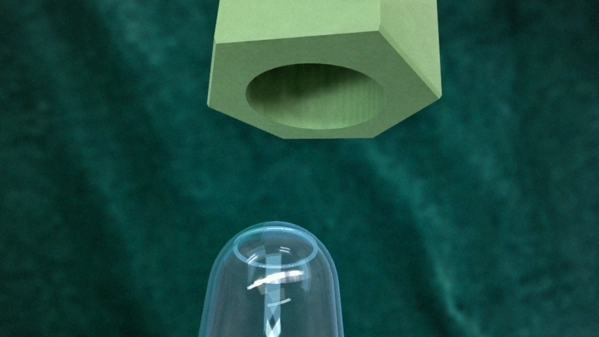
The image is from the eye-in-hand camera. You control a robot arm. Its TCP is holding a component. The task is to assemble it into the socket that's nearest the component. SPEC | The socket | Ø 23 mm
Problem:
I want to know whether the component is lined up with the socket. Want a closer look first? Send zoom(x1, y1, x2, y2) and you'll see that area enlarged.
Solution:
zoom(90, 0, 420, 330)
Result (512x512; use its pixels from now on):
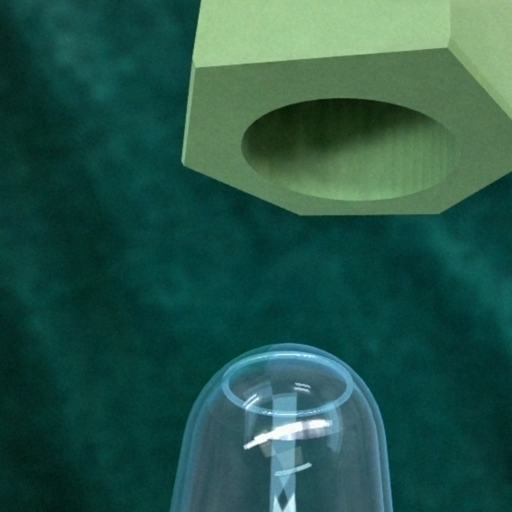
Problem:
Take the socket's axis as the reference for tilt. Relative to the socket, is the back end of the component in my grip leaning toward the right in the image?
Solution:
Yes
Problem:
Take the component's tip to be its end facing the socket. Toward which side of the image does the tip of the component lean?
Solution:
Left
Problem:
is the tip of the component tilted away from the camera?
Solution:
yes
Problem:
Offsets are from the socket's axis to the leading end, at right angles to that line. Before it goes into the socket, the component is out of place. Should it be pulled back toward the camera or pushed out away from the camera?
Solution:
Pulled back
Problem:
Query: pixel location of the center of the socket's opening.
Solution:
x=349, y=160
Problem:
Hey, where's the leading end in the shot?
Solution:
x=289, y=356
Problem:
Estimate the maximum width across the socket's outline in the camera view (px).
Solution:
219 px
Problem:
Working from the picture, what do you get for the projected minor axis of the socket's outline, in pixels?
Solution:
102 px
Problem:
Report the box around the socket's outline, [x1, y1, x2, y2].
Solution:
[241, 98, 460, 200]
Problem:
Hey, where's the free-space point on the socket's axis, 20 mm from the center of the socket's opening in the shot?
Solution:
x=338, y=347
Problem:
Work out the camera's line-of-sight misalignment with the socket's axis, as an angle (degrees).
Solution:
63.5°
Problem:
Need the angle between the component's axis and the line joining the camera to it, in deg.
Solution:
59.4°
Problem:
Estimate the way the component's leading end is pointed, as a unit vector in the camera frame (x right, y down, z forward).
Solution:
[-0.01, -0.75, 0.66]
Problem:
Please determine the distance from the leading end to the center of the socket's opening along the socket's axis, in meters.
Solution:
0.021 m
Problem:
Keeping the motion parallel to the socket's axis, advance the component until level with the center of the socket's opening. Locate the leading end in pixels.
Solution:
x=303, y=178
